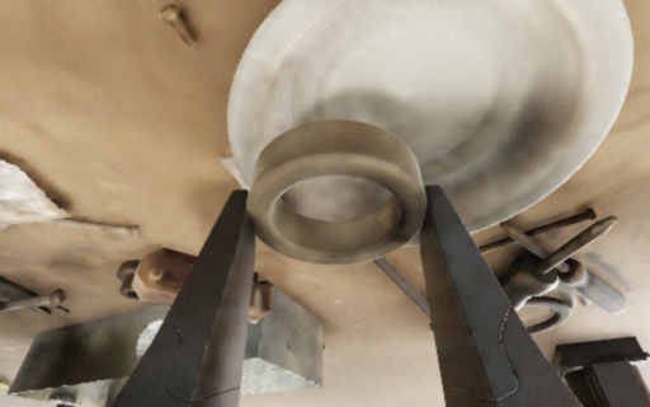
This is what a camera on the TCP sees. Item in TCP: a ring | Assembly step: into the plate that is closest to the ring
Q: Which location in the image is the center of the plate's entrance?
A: (414, 152)
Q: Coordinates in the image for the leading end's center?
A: (335, 184)
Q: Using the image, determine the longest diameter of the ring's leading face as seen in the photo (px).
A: 166
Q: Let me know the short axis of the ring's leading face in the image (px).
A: 113
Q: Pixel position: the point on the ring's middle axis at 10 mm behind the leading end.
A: (335, 211)
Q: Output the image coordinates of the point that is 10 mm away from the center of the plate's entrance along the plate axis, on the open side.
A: (420, 177)
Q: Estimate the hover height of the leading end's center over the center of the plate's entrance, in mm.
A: 3.9
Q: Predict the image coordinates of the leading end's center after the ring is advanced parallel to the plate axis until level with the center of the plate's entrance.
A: (335, 175)
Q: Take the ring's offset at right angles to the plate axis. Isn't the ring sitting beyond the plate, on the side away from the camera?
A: Yes
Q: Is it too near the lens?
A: No
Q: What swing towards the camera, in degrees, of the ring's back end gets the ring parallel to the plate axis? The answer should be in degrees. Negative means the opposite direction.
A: -1
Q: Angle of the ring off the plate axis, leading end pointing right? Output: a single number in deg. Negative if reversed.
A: 1
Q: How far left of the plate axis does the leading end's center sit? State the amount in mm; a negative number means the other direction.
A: 23.8
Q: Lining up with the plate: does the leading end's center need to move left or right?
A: right
